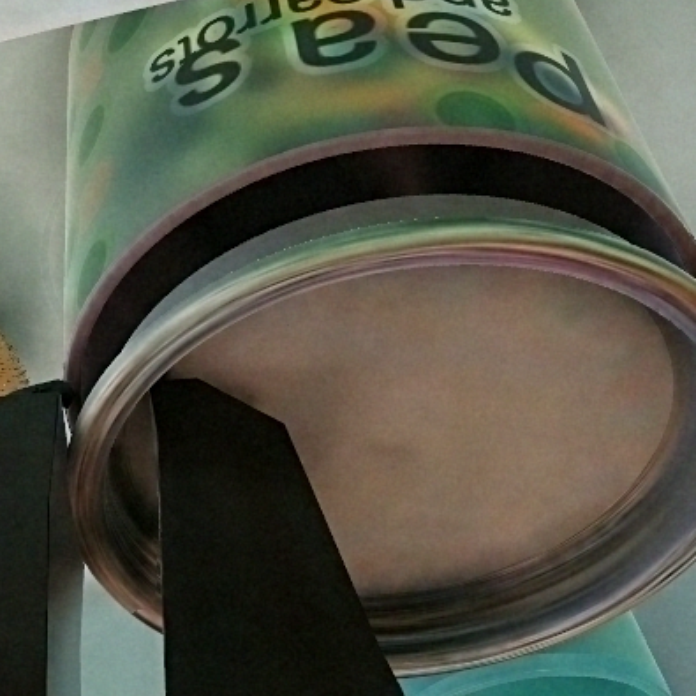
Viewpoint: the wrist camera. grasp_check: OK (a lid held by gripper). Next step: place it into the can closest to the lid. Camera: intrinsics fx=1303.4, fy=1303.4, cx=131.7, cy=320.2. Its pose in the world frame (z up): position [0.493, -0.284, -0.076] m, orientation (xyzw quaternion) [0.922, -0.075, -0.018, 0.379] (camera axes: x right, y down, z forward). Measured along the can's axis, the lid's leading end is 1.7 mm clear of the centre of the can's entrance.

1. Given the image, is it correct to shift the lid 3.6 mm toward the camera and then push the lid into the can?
Yes. It's already straight, so go ahead.
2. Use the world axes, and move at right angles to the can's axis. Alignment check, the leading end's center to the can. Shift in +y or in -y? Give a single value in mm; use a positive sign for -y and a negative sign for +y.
-3.5
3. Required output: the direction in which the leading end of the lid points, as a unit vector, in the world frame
[0.00, -0.02, -1.00]
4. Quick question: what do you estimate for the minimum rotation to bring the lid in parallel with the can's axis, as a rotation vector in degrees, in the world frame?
[1, 0, 0]
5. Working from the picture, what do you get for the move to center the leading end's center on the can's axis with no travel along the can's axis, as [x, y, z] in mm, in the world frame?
[-0.7, 3.5, 0.0]
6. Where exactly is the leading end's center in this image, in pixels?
(394,425)
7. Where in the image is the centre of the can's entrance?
(383,390)
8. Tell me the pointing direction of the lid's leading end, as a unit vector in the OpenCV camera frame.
[-0.02, -0.69, 0.72]
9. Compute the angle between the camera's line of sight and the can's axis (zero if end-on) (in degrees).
49°
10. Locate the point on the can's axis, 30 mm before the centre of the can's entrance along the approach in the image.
(442,661)
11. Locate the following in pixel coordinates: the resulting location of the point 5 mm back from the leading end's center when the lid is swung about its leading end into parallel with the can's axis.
(402,464)
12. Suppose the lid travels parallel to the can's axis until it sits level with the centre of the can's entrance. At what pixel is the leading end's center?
(391,412)
